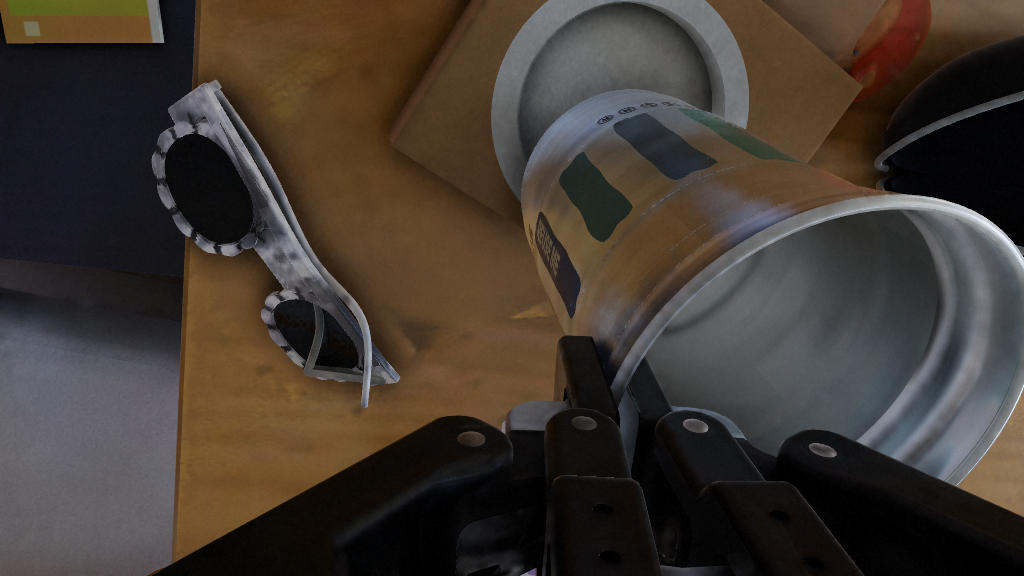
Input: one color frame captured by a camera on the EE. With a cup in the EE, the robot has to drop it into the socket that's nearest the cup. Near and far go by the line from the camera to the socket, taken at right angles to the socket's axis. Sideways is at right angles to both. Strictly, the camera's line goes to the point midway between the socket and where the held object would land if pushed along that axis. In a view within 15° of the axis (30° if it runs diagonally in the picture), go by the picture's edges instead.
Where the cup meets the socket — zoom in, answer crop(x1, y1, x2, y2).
crop(350, 0, 920, 570)
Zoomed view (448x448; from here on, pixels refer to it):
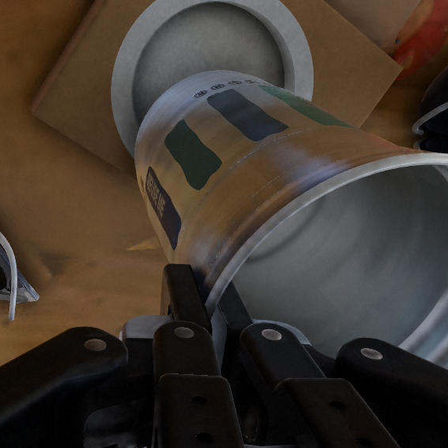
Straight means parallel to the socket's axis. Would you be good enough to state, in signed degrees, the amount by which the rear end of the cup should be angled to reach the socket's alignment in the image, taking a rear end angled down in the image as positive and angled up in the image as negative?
-8°
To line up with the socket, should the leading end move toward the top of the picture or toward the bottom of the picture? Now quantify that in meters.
up, 0.0212 m
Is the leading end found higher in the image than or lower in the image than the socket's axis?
lower
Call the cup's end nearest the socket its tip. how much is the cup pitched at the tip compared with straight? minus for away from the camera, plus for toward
+8°
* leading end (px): (209, 146)
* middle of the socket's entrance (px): (214, 91)
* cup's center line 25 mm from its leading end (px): (231, 171)
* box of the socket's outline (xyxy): [132, 1, 294, 173]
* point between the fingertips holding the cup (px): (190, 298)
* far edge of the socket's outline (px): (282, 127)
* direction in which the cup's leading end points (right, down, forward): [-0.23, -0.49, 0.84]
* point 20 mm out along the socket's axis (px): (231, 97)
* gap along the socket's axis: 0.0072 m
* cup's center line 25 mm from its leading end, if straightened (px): (229, 159)
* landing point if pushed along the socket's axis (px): (204, 143)
